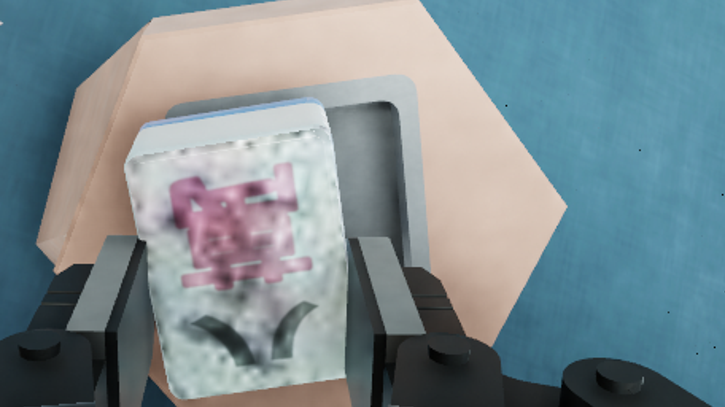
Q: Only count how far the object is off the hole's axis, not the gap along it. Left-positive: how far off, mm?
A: 10.5 mm

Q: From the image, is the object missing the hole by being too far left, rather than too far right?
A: Yes

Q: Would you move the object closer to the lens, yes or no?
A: No

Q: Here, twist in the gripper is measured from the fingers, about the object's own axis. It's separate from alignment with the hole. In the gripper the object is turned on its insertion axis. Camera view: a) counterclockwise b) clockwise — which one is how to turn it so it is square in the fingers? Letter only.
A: b

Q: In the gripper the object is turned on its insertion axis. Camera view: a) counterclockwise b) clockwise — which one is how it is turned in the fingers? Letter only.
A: a

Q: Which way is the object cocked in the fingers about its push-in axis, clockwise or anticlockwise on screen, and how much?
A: anticlockwise, 9°
